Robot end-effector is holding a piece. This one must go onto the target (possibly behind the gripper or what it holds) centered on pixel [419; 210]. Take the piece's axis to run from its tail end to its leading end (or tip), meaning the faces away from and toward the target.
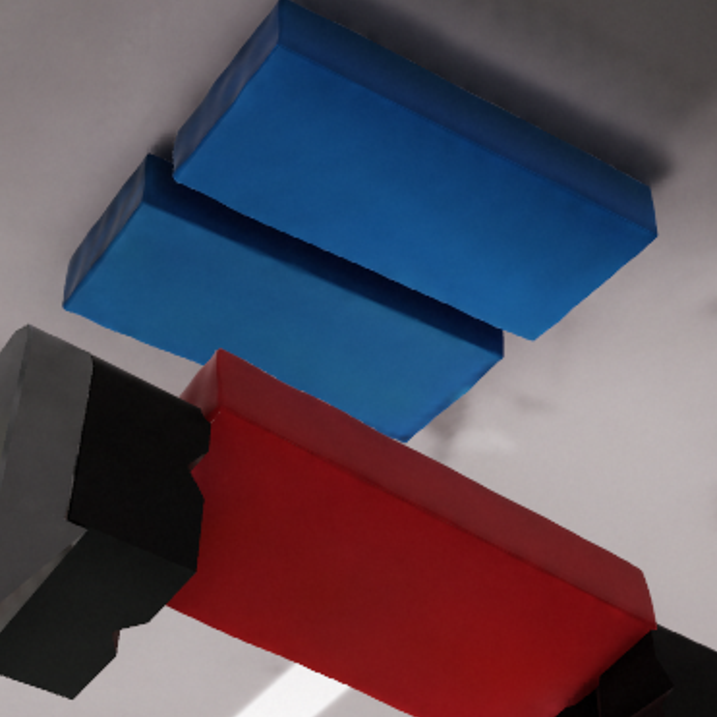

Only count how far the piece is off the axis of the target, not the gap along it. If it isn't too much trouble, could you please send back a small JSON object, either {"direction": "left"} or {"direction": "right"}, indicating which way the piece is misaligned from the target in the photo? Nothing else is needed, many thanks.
{"direction": "left"}

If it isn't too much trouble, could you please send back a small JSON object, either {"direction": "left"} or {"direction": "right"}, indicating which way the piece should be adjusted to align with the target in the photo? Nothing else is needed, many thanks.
{"direction": "right"}

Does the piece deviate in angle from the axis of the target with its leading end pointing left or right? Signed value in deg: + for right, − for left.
-4.5

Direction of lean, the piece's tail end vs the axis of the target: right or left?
right

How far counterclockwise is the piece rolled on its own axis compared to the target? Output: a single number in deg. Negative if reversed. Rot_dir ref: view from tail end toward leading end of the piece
-3.2

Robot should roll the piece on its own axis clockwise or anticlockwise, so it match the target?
anticlockwise

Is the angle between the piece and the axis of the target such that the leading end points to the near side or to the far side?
far side

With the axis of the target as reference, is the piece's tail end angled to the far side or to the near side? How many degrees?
14.4° to the near side

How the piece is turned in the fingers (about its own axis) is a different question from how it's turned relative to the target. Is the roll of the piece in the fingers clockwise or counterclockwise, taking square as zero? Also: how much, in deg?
1.7° clockwise
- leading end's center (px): (374, 539)
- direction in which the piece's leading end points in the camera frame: [-0.06, -0.64, 0.76]
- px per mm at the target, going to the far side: 7.4

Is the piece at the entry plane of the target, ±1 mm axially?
no
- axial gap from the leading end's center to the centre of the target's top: 37.0 mm
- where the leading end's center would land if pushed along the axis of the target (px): (375, 211)
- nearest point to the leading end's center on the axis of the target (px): (424, 539)
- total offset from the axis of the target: 4.2 mm
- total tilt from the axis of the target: 15.1°
